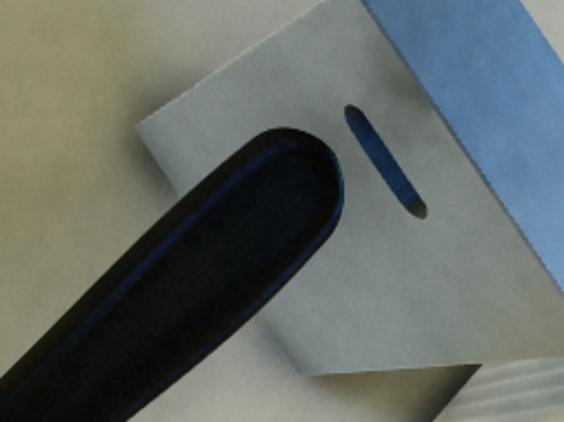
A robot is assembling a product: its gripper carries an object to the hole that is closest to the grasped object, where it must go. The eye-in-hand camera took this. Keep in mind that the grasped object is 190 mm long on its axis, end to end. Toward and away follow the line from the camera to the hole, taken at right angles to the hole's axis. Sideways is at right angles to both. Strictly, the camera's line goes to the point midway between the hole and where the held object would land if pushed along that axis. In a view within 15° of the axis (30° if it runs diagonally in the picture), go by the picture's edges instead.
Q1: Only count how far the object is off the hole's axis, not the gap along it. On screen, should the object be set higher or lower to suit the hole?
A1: lower
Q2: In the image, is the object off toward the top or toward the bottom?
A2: Top
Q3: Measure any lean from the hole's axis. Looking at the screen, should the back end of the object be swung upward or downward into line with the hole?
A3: upward
